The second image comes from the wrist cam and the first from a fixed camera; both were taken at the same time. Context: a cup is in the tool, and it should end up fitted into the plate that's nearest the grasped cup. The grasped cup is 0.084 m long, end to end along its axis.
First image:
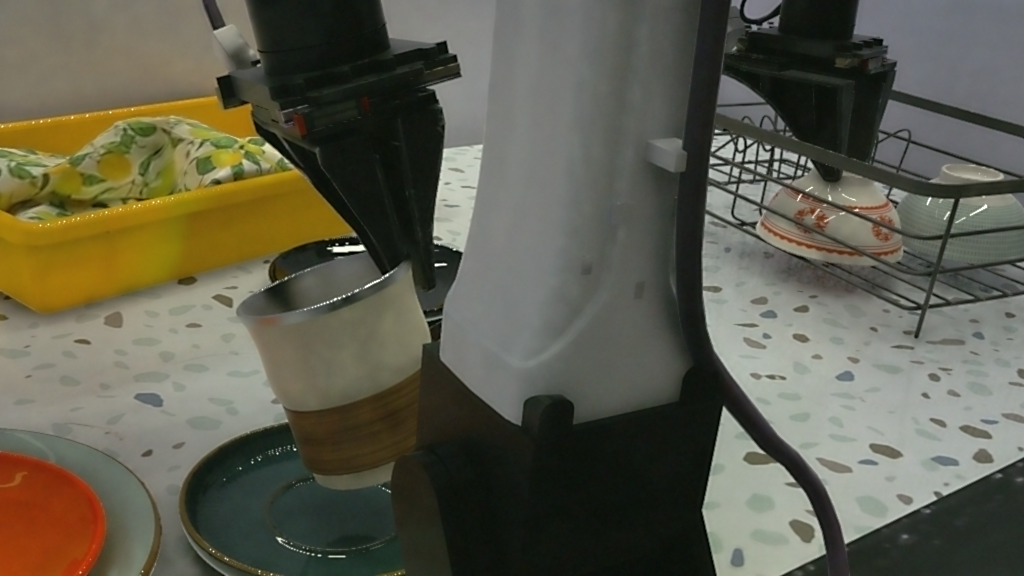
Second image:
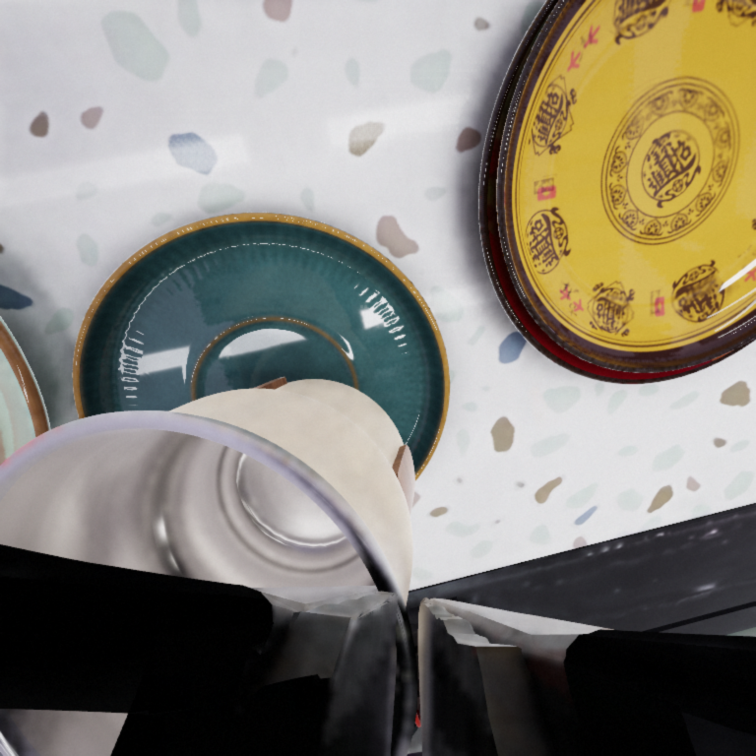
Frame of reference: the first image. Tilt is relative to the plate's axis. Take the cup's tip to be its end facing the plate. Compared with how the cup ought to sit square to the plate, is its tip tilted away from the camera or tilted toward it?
Toward it
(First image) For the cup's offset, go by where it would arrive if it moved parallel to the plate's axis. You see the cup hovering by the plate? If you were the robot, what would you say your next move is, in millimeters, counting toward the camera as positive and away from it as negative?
-6.7 mm
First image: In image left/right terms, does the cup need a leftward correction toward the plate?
Yes
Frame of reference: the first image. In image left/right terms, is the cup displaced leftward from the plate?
No
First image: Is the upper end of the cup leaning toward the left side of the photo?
Yes
